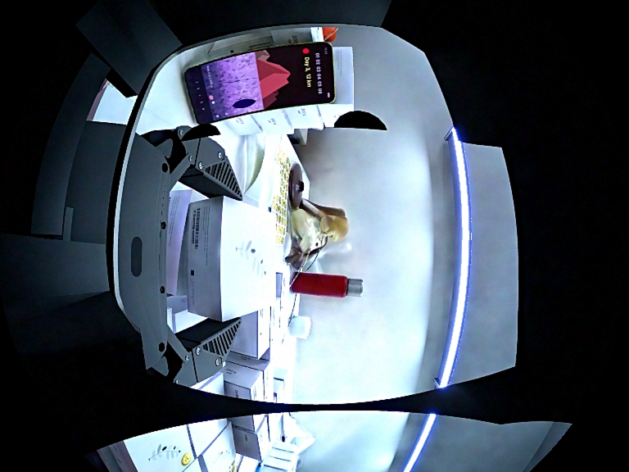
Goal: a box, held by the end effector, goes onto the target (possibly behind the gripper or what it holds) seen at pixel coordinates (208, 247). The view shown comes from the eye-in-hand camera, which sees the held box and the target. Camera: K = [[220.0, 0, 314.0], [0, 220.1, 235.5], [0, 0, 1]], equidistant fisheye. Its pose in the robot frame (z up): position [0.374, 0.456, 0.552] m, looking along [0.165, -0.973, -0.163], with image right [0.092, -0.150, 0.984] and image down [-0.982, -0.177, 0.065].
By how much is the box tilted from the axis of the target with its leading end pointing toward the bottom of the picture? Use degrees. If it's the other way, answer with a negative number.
4

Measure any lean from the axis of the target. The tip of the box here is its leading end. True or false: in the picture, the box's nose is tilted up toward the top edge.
False

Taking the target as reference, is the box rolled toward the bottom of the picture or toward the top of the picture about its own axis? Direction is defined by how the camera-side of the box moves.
Down

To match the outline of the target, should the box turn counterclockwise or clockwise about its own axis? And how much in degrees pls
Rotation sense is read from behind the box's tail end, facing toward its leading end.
Clockwise, 5 degrees

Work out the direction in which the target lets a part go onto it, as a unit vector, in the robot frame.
[0.00, 0.00, -1.00]

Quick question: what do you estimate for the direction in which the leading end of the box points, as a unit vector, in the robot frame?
[-0.07, -0.20, -0.98]

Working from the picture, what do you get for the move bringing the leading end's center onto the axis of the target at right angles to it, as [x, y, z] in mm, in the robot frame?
[9.9, 1.5, 0.0]

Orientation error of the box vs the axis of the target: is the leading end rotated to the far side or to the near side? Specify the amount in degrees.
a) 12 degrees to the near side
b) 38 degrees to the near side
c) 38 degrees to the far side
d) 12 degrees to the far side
d

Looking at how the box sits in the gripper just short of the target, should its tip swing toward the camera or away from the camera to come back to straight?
Its tip should swing 12° toward the camera.

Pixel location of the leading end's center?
[218, 258]

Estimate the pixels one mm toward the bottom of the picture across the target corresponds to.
0.9

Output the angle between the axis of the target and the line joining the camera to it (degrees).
53 degrees

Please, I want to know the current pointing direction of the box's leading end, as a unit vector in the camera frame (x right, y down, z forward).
[-0.94, 0.04, 0.35]

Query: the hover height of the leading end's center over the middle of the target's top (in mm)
14.5 mm

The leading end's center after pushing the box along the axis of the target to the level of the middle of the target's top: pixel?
[207, 256]

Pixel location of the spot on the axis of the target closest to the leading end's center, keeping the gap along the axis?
[218, 248]
